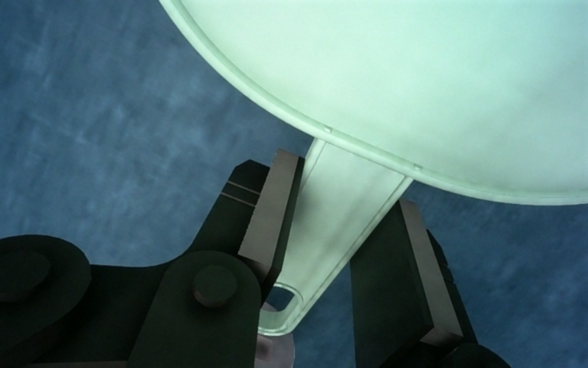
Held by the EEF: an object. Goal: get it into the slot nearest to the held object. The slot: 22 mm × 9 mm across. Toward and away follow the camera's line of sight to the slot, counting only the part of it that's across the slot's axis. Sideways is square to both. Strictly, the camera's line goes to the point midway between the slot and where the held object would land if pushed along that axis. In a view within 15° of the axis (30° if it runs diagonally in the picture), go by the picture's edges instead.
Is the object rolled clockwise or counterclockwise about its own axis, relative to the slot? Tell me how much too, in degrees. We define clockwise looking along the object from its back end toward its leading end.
Counterclockwise, 1°

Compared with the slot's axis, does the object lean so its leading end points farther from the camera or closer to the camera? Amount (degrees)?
0°

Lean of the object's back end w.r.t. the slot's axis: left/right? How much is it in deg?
Right, 1°

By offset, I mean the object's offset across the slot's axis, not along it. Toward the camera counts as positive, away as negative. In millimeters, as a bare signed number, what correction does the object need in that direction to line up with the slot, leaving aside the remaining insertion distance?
-3.4
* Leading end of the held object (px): (258, 323)
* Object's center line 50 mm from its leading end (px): (316, 231)
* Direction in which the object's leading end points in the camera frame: [-0.36, 0.73, 0.58]
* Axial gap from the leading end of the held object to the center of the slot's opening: 20.5 mm
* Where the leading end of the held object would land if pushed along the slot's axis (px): (243, 350)
